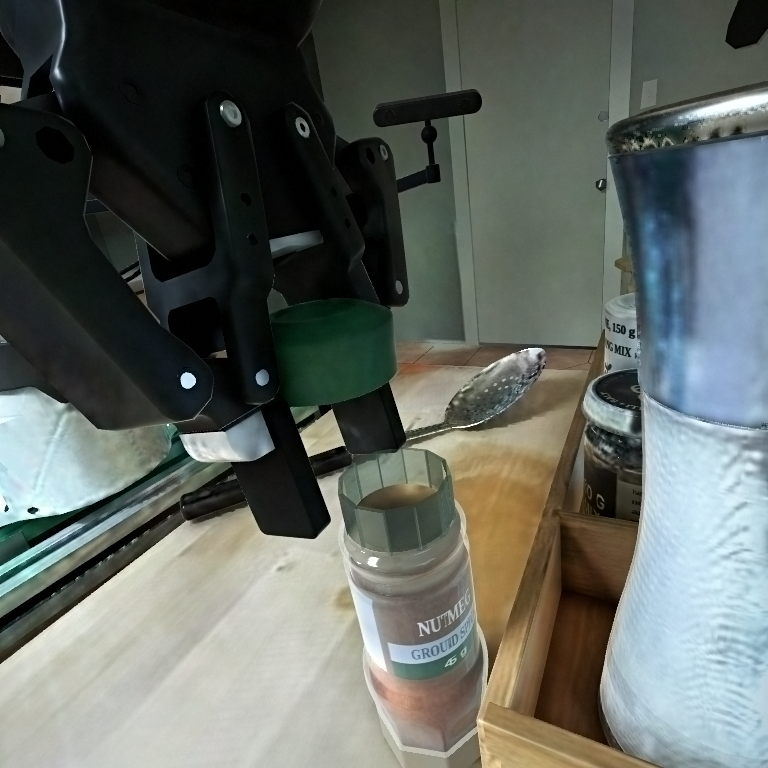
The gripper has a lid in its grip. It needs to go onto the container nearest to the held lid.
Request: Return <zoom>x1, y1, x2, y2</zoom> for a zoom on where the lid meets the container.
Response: <zoom>200, 310, 550, 660</zoom>
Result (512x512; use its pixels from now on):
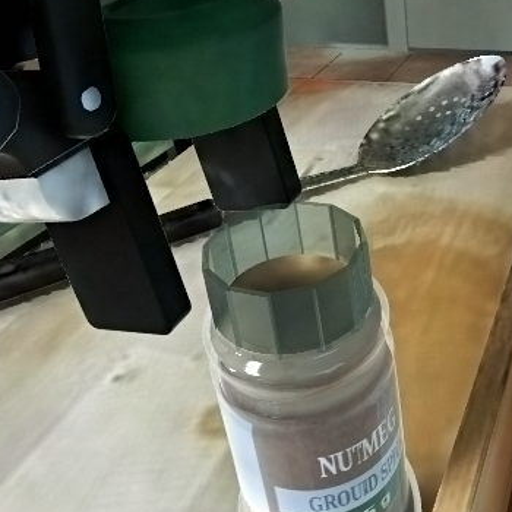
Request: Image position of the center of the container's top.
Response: (282, 243)
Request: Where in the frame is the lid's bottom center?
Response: (187, 98)
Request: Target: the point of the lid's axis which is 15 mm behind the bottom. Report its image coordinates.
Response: (172, 23)
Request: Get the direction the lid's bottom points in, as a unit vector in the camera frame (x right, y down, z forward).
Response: [0.14, 0.92, 0.37]
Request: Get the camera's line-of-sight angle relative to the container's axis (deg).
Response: 57°
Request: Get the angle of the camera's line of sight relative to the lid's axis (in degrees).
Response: 70°
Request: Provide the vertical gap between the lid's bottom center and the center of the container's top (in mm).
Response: 33.5 mm
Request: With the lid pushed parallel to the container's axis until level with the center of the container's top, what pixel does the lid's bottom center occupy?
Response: (218, 244)
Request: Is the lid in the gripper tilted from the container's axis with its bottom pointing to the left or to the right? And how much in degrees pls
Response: left, 1°
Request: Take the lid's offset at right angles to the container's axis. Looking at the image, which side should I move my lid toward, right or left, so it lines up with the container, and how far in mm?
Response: Right, 13.2 mm
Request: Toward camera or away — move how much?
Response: 4.7 mm toward the camera.
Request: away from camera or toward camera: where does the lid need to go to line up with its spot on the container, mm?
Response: toward camera, 4.7 mm
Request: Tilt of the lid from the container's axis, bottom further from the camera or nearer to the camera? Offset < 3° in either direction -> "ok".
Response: ok
